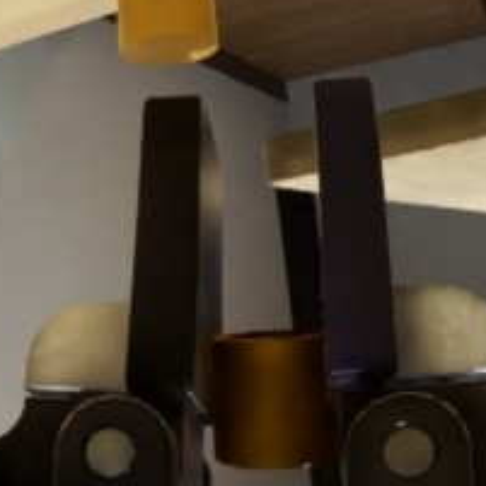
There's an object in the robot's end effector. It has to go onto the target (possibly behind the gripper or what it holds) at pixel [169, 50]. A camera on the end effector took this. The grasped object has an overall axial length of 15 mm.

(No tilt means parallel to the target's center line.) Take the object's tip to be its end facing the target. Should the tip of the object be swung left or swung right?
It should be swung left.
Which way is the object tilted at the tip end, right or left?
Right
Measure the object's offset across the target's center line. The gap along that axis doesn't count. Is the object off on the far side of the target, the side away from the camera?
Yes
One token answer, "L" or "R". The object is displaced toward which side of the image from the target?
R
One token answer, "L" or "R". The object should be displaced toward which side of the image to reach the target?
L
